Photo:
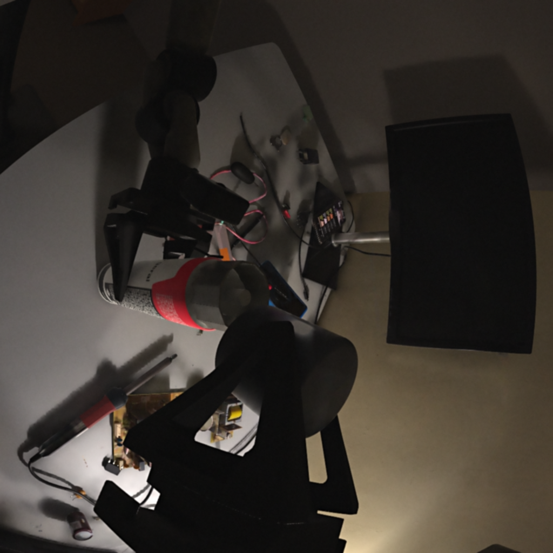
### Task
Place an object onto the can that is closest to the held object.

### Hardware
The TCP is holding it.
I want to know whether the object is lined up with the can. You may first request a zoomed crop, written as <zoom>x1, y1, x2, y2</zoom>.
<zoom>90, 210, 350, 470</zoom>
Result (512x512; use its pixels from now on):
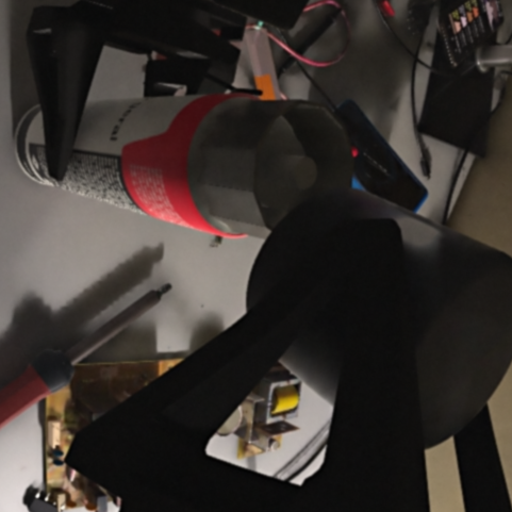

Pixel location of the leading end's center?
(328, 278)

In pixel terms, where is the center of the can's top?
(308, 172)

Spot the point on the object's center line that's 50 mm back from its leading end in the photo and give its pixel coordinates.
(466, 362)

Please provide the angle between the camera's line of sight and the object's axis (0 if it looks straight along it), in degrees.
47.3°

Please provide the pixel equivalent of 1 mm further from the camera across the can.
2.1

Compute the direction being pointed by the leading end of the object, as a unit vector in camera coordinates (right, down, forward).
[-0.67, -0.21, 0.72]

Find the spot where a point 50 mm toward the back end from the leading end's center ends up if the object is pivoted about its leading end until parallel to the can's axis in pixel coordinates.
(491, 314)

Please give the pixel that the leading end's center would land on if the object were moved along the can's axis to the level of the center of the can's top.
(274, 264)

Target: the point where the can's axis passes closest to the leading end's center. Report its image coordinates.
(363, 178)

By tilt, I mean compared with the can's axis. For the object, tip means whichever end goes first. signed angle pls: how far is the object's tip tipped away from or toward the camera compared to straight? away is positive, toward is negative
+6.7°

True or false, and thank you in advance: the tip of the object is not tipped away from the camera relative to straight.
False

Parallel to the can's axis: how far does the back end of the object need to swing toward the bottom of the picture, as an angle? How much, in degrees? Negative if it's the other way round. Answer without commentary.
-13.0

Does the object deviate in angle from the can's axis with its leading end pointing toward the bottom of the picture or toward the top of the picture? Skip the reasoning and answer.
Up

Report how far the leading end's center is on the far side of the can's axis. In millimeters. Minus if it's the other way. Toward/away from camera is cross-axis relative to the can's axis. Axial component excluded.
-8.2

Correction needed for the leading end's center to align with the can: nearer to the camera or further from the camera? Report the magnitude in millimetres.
Further, 8.2 mm

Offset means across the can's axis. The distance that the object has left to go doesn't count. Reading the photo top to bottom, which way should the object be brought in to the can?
Toward the top
